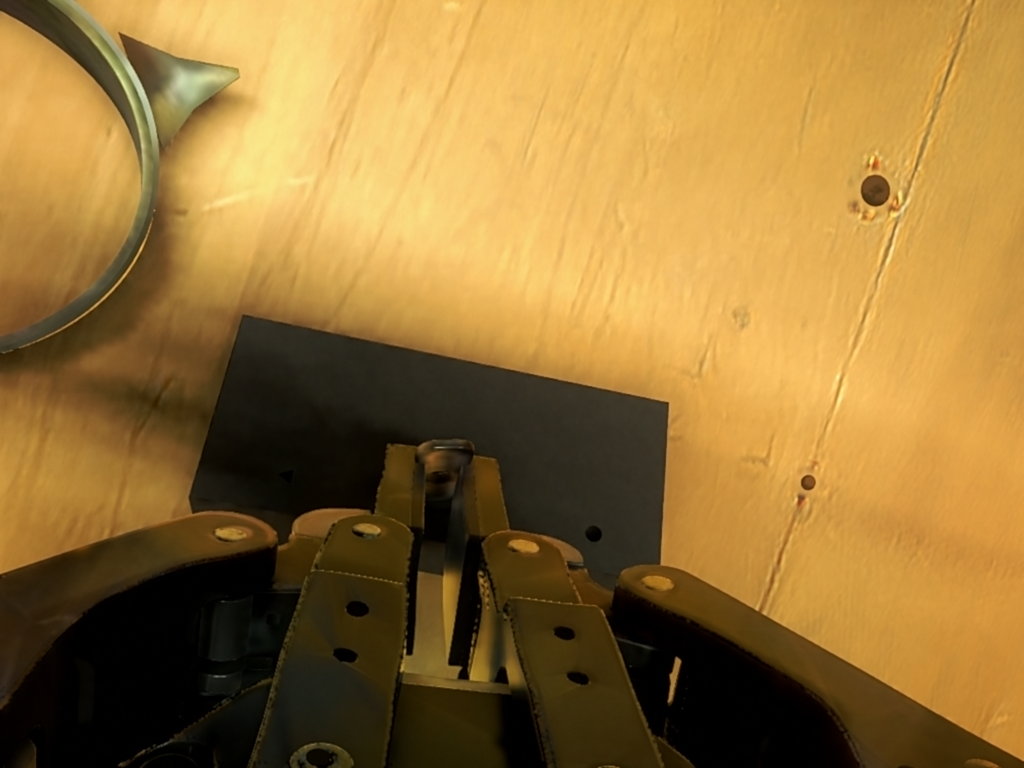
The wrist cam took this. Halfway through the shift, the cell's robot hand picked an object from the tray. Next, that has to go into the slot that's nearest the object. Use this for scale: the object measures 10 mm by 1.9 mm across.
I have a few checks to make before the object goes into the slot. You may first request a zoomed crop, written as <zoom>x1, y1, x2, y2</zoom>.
<zoom>360, 400, 510, 550</zoom>
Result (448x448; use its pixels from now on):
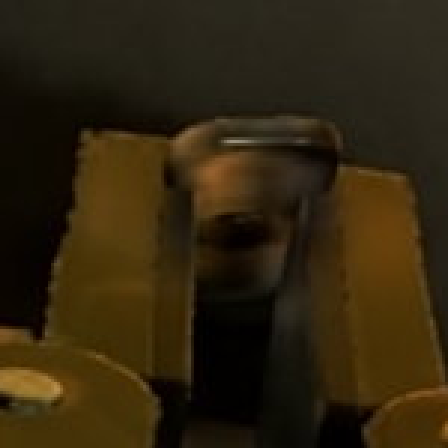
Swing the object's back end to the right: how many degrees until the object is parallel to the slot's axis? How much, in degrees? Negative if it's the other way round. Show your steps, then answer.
Leading end at (212, 290)
20 mm back along its center line: (252, 170)
If it were straight, that would be at (255, 170)
The difference has a component of 2.9 px to the left
At about 17.17 px/mm, that's 2.9 / 17.17 = 0.2 mm
Its back end leans asin(0.2 / 20) = 1° that way, so its leading end points to the right
So: 1
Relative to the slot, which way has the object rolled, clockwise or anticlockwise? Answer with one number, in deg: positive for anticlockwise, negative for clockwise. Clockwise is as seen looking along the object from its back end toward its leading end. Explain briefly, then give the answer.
Across its leading end, its midline runs from (146, 293) to (277, 288)
Matched to the slot, that would run from (146, 278) to (277, 302)
So it's rolled about 13° anticlockwise
So: 13
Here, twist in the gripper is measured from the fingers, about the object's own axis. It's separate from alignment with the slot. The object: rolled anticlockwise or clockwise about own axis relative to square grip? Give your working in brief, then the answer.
Across its leading end, its midline runs from (146, 293) to (277, 288)
Square in the fingers, that would run from (146, 281) to (277, 299)
So it's rolled about 10° anticlockwise
So: Anticlockwise
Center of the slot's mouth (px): (248, 314)
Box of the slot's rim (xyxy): [156, 273, 339, 355]
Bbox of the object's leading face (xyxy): [145, 274, 278, 306]
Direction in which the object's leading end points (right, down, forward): [-0.19, 0.45, 0.87]
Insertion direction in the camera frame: [-0.20, 0.45, 0.87]
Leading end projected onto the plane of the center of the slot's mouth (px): (208, 301)
